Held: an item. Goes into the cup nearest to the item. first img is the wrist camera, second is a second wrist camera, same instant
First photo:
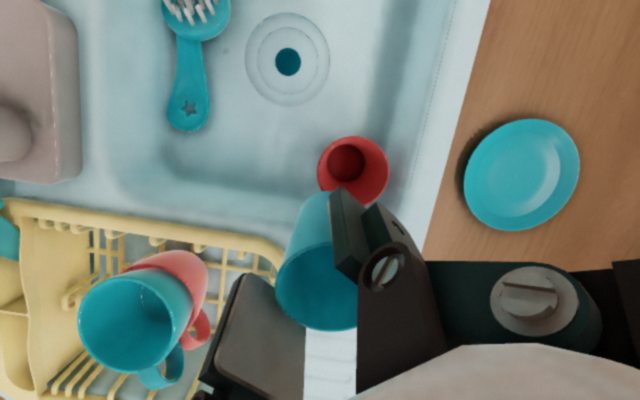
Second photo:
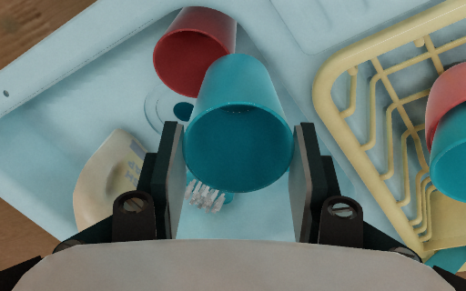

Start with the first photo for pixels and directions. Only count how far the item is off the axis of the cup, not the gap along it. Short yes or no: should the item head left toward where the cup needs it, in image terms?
No
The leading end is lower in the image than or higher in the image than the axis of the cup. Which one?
lower
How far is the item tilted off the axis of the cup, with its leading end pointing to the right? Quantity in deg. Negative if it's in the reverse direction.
-1
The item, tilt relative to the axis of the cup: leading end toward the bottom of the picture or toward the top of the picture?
up
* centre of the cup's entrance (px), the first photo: x=353, y=173
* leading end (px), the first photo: x=328, y=217
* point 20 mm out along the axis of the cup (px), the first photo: x=357, y=179
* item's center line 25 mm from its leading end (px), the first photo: x=330, y=245
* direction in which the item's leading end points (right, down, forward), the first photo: [0.00, -0.43, 0.90]
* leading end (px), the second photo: x=237, y=84
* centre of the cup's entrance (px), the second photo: x=192, y=65
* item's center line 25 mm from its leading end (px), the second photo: x=237, y=111
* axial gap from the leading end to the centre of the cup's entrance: 18 mm
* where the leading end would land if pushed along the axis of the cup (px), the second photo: x=241, y=62
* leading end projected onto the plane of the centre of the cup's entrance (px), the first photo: x=327, y=208
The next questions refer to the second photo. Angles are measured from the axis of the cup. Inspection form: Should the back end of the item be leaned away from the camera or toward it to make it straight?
The back end should be leaned 11° away from the camera.
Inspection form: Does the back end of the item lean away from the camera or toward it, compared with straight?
The back end leans 11° toward the camera.
